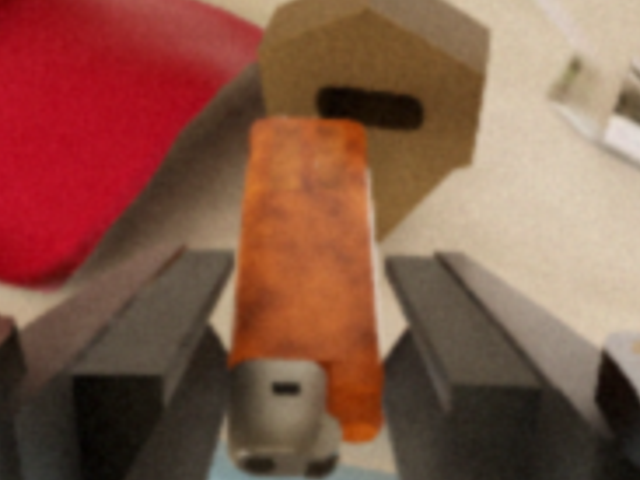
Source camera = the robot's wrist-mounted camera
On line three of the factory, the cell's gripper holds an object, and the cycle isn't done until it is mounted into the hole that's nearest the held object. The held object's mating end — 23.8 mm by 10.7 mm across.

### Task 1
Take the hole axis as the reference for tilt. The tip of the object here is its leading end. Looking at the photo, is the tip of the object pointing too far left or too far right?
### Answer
It's pointing too far left.
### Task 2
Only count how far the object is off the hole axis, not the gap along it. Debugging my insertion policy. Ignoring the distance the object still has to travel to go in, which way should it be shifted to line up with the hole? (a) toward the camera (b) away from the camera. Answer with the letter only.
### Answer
b
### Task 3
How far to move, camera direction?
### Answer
2 mm away from the camera.
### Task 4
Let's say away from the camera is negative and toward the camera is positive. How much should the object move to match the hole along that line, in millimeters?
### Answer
-2 mm
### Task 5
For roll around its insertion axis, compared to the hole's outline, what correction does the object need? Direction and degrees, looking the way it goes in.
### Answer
Counterclockwise 5°
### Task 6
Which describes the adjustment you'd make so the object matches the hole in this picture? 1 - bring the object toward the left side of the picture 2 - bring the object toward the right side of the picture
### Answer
2
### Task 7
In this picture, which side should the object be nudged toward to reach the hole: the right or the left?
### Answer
It should be nudged toward the right.
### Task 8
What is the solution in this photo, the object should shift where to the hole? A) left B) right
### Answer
B
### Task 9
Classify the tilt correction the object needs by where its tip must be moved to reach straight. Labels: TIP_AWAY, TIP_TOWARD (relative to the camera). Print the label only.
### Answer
TIP_TOWARD
